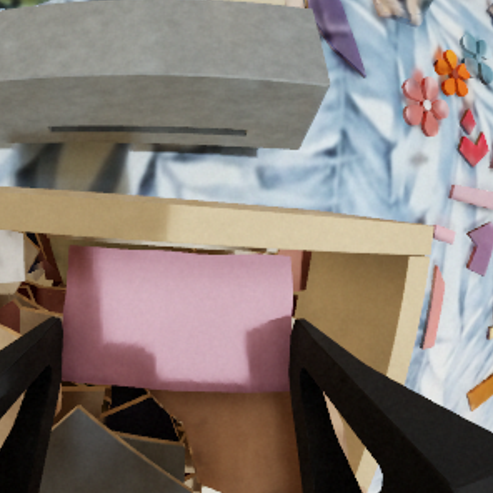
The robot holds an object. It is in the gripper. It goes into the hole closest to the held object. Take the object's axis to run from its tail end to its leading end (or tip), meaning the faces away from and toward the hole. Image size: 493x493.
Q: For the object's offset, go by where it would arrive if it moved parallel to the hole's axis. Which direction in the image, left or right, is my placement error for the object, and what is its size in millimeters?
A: Right, 14.3 mm

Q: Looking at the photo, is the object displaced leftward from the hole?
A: No

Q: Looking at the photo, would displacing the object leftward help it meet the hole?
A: Yes

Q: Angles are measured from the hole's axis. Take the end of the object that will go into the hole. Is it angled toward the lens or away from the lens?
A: Toward the lens

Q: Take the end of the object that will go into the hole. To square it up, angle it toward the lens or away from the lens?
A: Away from the lens
